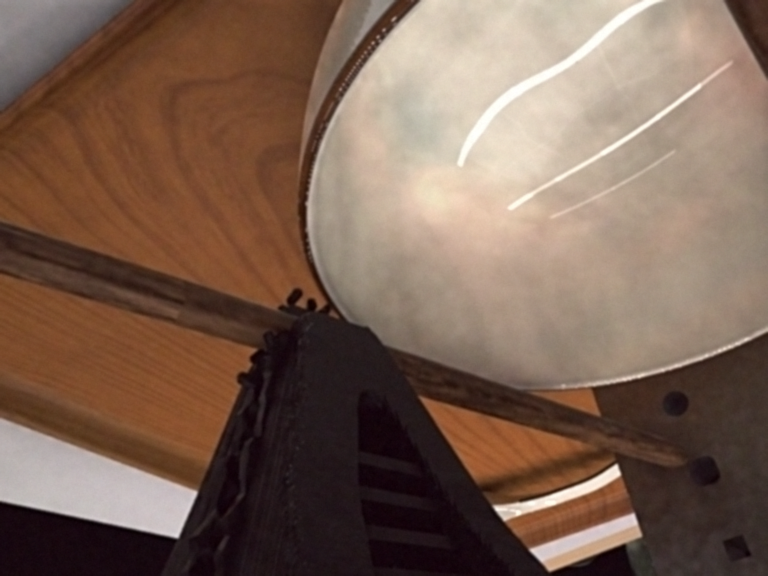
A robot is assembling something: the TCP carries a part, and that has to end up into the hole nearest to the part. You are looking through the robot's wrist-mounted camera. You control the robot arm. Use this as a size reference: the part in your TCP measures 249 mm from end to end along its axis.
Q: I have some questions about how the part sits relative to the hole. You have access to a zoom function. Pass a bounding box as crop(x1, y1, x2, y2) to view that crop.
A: crop(628, 390, 768, 530)
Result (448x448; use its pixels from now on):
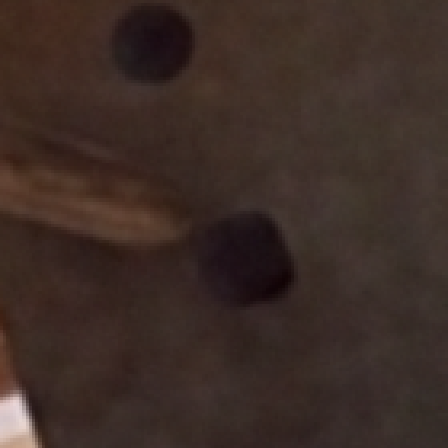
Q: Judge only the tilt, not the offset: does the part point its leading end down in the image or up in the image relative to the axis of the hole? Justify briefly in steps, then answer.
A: Leading end at (156, 210)
20 mm back along its center line: (53, 178)
If it were straight, that would be at (56, 145)
The difference has a component of 30.3 px down in the image
At about 12.41 px/mm, that's 30.3 / 12.41 = 2.4 mm
Its rear end leans asin(2.4 / 20) = 7° that way, so its leading end points up in the image
=> Up
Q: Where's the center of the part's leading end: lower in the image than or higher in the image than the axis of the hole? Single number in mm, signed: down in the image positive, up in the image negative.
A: -3.2
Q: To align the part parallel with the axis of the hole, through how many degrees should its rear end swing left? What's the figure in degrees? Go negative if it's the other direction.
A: -2
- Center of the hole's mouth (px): (243, 259)
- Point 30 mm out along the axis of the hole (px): (97, 165)
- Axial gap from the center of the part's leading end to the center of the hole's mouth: 7.7 mm
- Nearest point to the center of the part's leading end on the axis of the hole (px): (208, 237)
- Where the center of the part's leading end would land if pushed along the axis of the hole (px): (191, 233)
